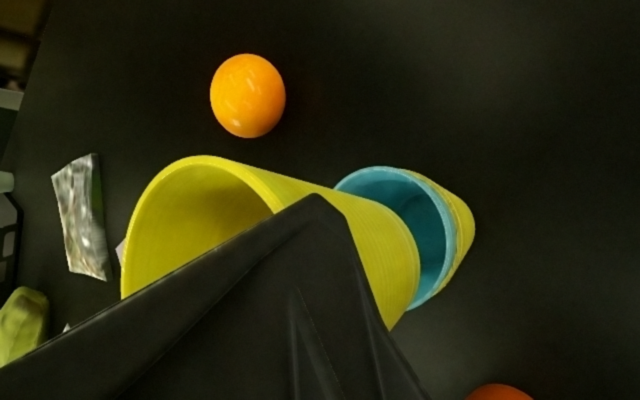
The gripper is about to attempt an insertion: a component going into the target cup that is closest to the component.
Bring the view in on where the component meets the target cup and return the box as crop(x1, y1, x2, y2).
crop(290, 120, 570, 400)
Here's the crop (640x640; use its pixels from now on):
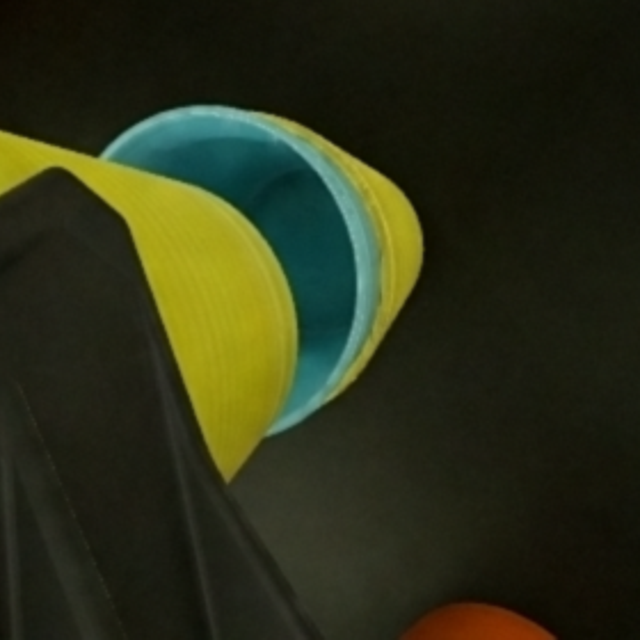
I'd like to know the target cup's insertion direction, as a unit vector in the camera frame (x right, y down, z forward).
[0.59, -0.01, 0.81]
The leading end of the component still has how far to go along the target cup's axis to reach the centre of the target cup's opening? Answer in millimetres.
35 mm
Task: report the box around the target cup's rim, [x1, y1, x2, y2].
[70, 117, 355, 433]
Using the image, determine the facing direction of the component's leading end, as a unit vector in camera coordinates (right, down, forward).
[0.59, -0.01, 0.81]
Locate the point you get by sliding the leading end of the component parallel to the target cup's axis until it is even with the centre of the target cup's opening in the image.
(237, 300)
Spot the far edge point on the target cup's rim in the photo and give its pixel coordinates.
(73, 306)
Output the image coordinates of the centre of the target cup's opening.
(197, 273)
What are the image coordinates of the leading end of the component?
(160, 322)
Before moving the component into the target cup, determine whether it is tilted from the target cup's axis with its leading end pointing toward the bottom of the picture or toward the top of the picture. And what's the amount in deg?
0°
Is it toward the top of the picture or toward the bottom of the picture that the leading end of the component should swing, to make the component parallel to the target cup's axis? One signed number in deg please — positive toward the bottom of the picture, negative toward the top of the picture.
0
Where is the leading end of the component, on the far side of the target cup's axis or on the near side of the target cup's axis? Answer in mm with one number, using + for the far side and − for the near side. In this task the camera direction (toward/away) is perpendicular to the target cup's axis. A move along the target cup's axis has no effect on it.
-8
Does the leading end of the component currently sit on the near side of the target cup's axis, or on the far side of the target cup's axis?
Near side
